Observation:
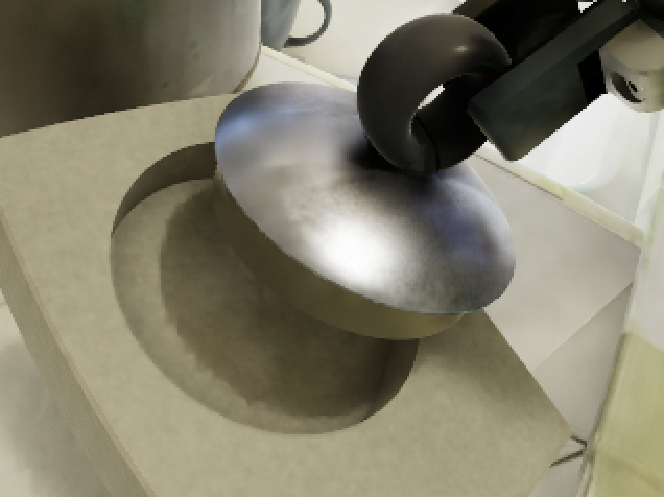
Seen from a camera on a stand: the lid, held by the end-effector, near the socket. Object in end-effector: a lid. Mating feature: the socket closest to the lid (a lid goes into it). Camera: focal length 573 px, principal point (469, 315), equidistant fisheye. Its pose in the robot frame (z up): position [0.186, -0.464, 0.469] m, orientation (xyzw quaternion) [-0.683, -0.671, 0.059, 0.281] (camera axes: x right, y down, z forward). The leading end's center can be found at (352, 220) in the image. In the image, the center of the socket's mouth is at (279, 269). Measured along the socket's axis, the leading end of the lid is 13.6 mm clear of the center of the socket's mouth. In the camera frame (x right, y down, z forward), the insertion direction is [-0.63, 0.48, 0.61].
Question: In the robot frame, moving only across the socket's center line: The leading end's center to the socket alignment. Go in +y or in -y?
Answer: -y
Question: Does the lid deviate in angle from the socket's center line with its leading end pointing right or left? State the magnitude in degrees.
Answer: 7° right
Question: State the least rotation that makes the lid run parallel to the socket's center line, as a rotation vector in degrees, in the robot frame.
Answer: [-4, 7, -3]
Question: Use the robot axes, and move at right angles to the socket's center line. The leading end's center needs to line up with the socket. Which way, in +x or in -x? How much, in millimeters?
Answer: 9 mm +x
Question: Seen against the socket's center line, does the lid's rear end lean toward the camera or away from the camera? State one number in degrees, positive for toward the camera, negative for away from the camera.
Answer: -5
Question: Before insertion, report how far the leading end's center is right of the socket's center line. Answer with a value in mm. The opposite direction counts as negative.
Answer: 6
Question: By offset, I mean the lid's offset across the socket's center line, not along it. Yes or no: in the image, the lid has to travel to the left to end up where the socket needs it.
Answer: Yes
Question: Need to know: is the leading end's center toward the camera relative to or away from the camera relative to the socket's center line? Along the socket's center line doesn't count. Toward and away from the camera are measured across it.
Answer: away
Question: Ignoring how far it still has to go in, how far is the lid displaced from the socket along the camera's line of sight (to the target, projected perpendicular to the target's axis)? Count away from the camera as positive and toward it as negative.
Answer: +14 mm
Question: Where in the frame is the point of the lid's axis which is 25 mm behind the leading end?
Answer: (404, 137)
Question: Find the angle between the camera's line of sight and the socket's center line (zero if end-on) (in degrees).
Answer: 42
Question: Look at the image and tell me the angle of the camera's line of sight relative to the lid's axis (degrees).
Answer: 55
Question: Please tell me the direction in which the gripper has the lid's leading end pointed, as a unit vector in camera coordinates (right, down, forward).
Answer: [-0.55, 0.60, 0.58]
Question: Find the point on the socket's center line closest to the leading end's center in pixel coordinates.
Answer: (305, 234)
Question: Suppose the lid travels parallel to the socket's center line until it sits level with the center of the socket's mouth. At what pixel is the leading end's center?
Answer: (325, 252)
